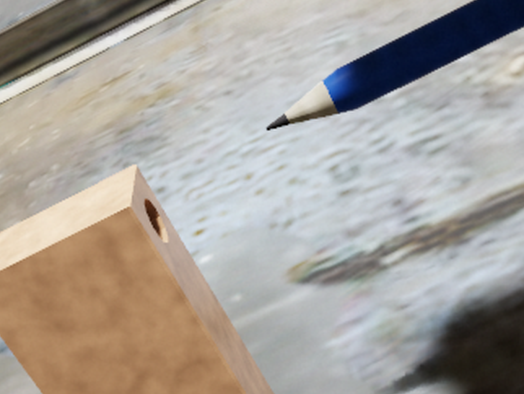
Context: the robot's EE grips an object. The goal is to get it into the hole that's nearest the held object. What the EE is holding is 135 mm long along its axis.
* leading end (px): (266, 129)
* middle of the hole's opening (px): (156, 220)
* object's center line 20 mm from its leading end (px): (373, 75)
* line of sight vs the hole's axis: 77°
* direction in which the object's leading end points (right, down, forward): [-0.89, 0.44, 0.12]
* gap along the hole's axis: 24 mm
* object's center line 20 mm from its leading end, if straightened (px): (373, 75)
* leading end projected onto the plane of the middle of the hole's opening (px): (142, 191)
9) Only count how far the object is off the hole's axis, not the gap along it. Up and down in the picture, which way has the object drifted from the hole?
Up
